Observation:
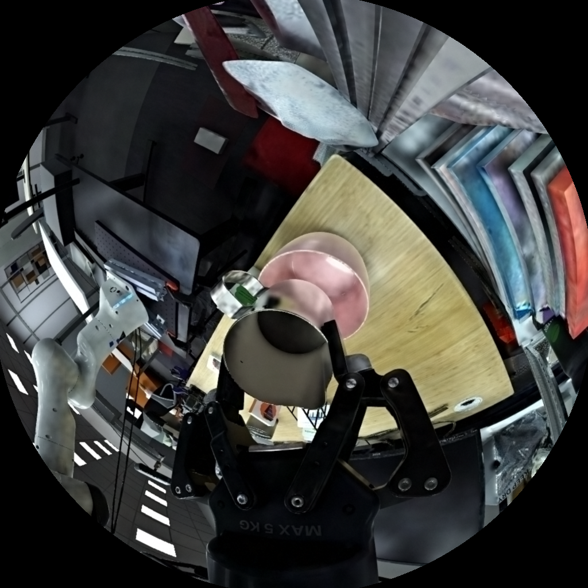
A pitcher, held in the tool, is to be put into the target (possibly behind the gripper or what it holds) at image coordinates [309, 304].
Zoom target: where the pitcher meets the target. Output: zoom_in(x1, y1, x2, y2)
zoom_in(180, 180, 450, 450)
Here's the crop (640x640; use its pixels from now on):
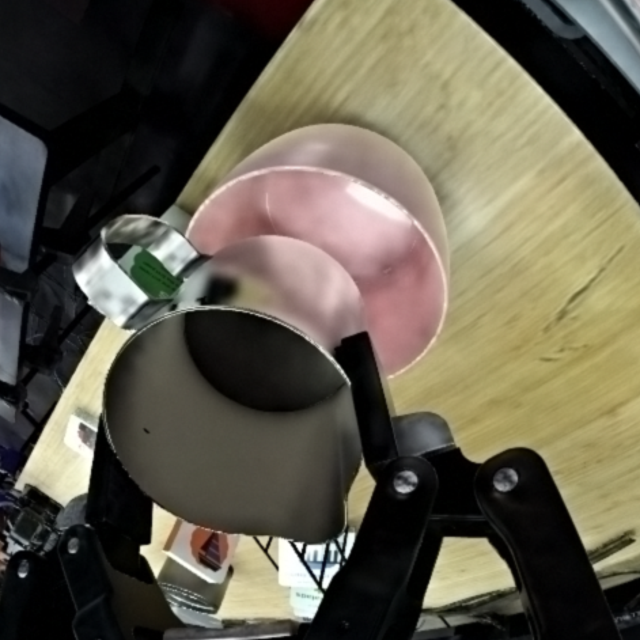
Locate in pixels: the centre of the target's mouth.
(308, 295)
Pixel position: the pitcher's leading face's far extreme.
(241, 406)
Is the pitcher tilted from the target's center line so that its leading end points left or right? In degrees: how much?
1.1° left
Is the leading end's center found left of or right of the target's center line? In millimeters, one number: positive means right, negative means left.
-8.5
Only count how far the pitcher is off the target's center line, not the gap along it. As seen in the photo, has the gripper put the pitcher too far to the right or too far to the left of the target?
It has put it too far to the left.
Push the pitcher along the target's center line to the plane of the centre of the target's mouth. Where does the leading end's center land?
(291, 286)
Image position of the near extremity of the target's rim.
(356, 182)
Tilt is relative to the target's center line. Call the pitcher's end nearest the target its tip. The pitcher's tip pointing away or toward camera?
away
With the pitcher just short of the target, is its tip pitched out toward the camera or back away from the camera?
Back away from the camera
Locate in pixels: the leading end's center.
(272, 329)
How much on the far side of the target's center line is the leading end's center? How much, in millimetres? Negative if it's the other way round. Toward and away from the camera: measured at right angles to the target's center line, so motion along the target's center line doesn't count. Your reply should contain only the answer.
-0.9
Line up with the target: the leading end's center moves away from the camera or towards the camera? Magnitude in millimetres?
0.9 mm away
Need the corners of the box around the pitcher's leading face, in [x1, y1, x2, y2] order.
[181, 235, 367, 413]
